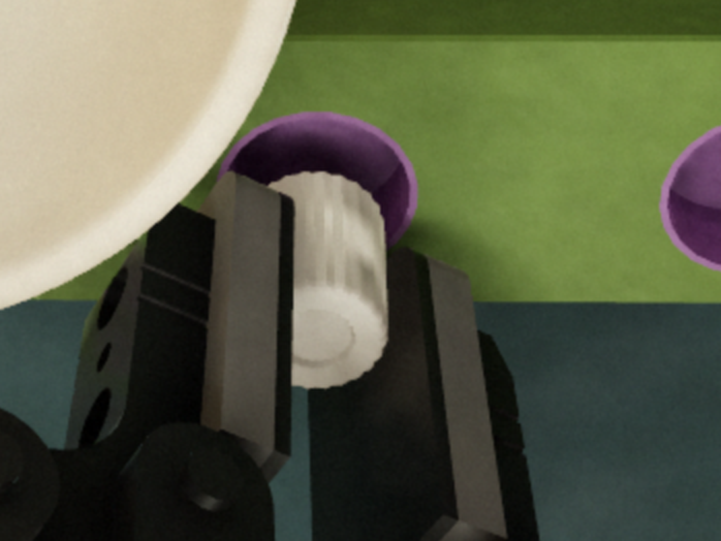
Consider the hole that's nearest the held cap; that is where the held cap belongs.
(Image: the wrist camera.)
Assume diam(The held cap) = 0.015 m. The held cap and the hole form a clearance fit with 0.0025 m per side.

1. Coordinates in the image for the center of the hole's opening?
(316, 195)
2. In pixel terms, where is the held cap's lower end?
(313, 225)
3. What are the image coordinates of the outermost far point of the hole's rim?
(316, 267)
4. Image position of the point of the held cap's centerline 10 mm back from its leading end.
(315, 286)
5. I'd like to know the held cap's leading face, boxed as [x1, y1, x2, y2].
[243, 169, 383, 279]
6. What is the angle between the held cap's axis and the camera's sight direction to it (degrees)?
38
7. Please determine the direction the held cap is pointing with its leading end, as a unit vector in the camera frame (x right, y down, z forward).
[0.00, -0.55, 0.84]
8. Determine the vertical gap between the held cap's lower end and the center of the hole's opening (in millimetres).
2.6
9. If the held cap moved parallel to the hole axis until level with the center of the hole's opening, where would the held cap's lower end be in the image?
(313, 210)
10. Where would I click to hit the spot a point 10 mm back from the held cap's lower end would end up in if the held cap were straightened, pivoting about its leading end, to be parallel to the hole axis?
(313, 286)
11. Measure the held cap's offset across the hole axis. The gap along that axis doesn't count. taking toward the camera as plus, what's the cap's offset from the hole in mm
-2.1 mm
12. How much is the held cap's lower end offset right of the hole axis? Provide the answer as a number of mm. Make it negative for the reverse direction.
-0.3
